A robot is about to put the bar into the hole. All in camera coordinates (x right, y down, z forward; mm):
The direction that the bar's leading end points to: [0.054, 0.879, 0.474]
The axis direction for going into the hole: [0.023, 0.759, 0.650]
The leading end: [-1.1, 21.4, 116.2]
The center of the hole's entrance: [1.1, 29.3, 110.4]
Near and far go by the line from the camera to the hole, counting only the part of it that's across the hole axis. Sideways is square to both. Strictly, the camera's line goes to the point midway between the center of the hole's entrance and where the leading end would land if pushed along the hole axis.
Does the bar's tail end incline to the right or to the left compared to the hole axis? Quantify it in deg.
1 deg left
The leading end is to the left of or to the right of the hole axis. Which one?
Left
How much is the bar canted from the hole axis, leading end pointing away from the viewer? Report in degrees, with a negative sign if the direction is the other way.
-12
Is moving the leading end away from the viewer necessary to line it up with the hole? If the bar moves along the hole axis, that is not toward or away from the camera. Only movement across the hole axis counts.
No
